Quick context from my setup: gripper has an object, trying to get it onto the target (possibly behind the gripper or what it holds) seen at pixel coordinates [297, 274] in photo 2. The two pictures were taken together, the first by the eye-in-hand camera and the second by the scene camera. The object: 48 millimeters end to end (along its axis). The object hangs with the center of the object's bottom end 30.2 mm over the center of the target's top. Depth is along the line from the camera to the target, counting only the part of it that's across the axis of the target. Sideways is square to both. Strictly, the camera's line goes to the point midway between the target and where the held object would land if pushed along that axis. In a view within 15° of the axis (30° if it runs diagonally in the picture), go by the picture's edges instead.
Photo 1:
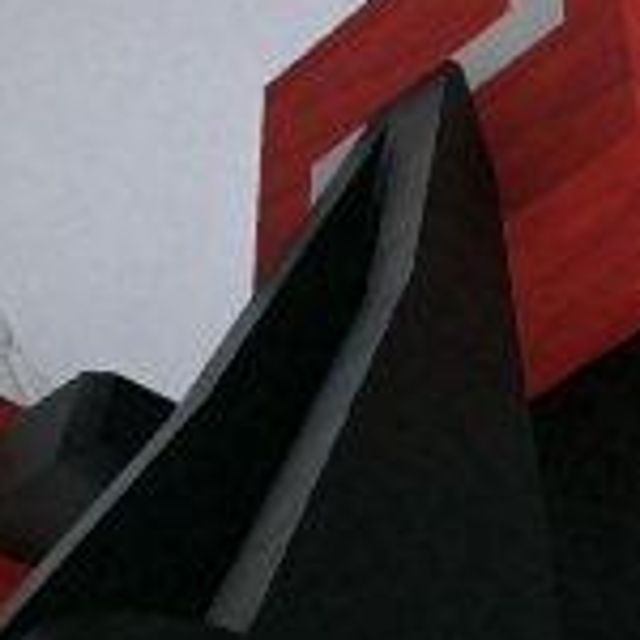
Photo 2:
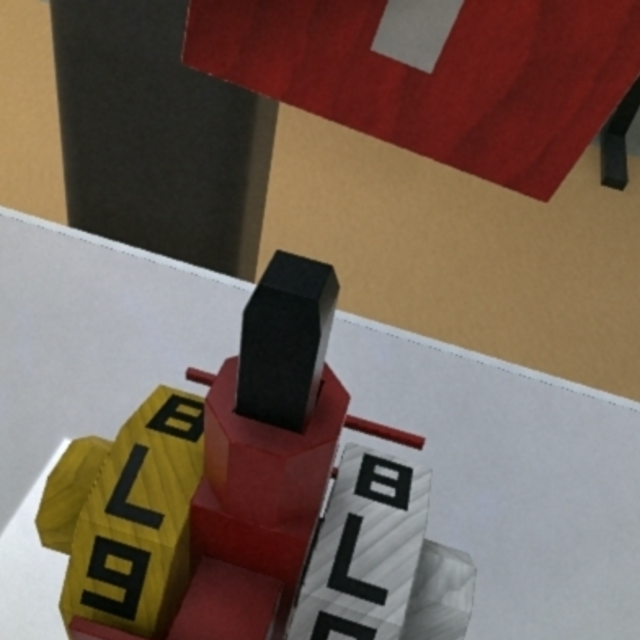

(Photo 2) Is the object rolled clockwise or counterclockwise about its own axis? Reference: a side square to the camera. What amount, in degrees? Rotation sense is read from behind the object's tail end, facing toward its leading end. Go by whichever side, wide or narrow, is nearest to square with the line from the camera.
Counterclockwise, 4 degrees

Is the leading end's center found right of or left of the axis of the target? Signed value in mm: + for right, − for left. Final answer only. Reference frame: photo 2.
+6.3

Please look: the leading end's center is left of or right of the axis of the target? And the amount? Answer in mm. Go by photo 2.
Right, 6.3 mm

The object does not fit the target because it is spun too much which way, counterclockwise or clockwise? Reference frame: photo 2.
counterclockwise

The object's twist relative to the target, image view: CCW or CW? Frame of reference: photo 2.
CCW

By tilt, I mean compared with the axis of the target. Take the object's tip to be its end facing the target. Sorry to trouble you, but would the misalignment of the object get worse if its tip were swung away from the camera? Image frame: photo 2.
Yes

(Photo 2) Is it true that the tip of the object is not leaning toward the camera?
Yes

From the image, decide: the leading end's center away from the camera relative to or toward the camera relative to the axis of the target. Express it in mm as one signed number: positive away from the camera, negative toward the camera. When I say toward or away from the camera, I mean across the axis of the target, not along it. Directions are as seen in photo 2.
-2.4

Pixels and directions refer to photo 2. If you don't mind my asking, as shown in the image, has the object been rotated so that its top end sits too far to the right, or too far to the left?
Its top end sits 9° too far to the right.

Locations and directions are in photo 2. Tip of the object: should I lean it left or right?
Right.
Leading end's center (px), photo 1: x=330, y=275
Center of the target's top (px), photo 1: x=142, y=423
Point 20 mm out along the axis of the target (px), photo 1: x=246, y=359
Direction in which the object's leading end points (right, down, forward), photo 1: [-0.72, 0.50, 0.48]
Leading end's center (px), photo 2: x=381, y=91
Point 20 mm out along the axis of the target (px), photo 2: x=315, y=151
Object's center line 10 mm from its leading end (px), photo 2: x=416, y=3
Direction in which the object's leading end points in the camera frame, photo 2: [-0.29, 0.59, 0.76]
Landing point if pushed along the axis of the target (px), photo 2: x=338, y=293
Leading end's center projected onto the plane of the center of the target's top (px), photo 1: x=169, y=377

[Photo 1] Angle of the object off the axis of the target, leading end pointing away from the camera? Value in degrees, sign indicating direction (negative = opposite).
-9
